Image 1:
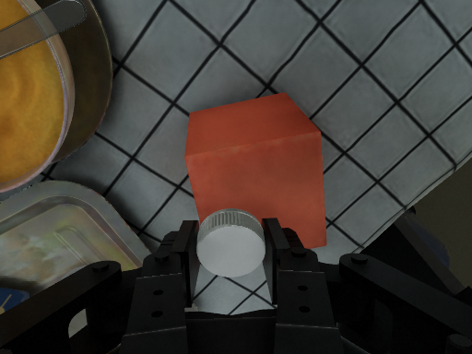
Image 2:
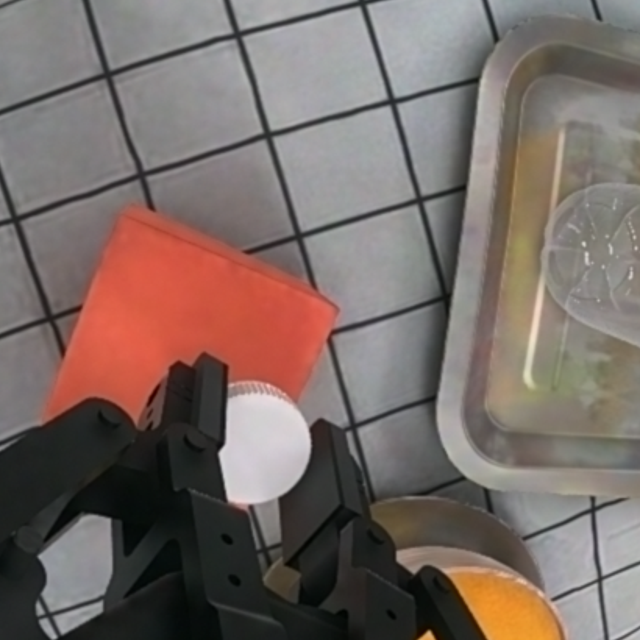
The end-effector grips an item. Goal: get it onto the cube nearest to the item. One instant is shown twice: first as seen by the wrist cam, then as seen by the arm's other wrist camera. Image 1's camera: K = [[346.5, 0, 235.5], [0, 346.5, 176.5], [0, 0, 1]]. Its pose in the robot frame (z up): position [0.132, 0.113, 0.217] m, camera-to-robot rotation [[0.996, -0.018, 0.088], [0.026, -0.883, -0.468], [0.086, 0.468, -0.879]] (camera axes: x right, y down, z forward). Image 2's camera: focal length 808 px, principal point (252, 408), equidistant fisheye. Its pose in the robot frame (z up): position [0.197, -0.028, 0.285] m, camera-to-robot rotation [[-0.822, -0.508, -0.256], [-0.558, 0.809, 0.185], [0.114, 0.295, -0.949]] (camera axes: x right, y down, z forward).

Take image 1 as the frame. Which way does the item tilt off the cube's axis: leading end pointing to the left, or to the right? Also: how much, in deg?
Right, 3.1 degrees
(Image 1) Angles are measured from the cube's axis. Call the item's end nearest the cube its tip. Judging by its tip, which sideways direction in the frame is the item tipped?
Right
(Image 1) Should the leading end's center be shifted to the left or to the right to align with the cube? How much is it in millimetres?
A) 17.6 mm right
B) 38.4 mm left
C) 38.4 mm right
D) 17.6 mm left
A
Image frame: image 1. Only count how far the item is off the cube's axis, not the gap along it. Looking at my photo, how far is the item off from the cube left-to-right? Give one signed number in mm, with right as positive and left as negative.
-17.6 mm
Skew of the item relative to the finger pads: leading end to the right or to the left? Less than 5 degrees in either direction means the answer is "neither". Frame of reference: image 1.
neither
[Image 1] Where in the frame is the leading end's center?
(230, 235)
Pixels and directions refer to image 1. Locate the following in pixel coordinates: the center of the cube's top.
(262, 205)
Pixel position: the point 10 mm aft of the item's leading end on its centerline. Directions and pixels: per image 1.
(231, 249)
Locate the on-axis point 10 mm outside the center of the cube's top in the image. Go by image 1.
(265, 216)
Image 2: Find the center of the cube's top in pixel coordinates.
(182, 376)
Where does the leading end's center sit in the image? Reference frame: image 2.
(245, 434)
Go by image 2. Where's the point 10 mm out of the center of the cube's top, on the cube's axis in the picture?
(183, 386)
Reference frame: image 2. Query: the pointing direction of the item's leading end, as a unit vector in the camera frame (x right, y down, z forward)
[-0.16, -0.32, 0.93]
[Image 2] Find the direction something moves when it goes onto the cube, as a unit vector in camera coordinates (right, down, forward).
[-0.11, -0.30, 0.95]
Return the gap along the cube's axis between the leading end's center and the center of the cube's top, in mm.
23.4 mm
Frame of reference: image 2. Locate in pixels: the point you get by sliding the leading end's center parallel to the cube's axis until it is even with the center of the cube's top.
(236, 407)
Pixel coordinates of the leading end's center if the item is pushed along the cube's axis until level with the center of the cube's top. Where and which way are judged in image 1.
(227, 206)
